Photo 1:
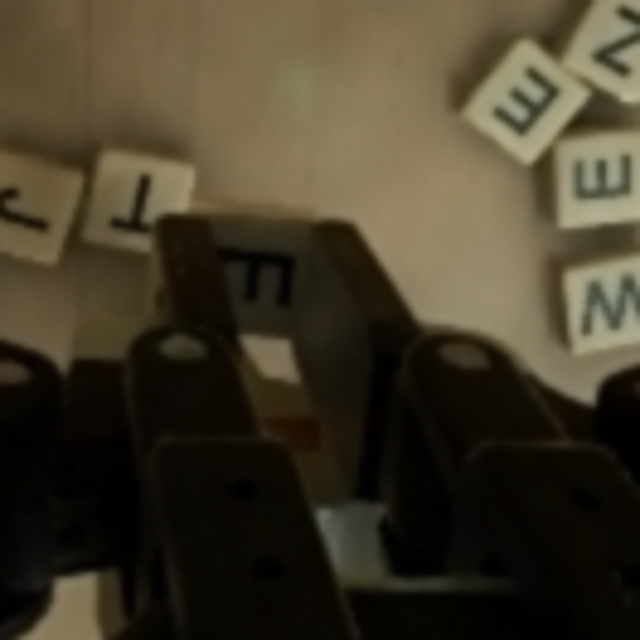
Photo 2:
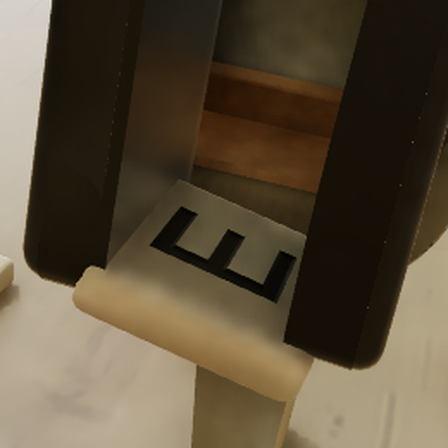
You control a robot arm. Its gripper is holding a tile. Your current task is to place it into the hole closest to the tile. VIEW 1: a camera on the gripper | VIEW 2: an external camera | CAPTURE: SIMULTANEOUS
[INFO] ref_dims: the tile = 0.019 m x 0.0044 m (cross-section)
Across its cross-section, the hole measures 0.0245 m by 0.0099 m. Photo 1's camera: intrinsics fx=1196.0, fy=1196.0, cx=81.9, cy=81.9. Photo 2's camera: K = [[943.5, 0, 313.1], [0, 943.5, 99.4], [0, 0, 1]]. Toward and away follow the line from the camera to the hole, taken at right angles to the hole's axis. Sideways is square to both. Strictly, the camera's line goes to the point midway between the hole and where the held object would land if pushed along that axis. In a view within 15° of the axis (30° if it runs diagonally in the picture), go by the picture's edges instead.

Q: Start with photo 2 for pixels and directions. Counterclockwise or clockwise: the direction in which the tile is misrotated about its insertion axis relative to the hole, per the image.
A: clockwise
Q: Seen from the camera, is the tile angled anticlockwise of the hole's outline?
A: No
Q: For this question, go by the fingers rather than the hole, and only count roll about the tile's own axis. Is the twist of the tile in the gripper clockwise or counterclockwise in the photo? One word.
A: clockwise
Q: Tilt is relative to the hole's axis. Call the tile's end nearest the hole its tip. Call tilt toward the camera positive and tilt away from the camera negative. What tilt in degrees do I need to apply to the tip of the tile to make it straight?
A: +4°
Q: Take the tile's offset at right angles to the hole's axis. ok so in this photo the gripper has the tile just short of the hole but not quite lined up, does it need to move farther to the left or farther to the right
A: farther to the left
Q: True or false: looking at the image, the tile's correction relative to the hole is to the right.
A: False
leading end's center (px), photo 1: (243, 331)
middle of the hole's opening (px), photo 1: (247, 432)
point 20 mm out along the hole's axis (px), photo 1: (257, 300)
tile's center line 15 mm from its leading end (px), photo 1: (253, 234)
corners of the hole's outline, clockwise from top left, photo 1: (157, 415), (322, 417), (340, 450), (167, 448)
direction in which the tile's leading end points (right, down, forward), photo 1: [-0.05, 0.96, 0.27]
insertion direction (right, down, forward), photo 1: [-0.04, 0.98, 0.19]
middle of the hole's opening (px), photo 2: (280, 131)
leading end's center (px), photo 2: (249, 228)
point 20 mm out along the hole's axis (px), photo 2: (228, 223)
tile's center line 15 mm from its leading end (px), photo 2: (202, 308)
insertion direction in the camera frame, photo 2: [0.19, -0.36, 0.91]
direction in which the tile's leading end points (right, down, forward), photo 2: [0.18, -0.29, 0.94]
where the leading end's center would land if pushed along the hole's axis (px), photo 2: (282, 165)
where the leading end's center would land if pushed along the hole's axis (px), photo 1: (236, 420)
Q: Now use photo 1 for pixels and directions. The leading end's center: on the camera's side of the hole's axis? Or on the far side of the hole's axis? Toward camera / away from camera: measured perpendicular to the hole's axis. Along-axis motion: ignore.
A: far side
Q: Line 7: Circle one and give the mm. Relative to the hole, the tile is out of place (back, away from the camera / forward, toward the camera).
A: Back, away from the camera, 4 mm
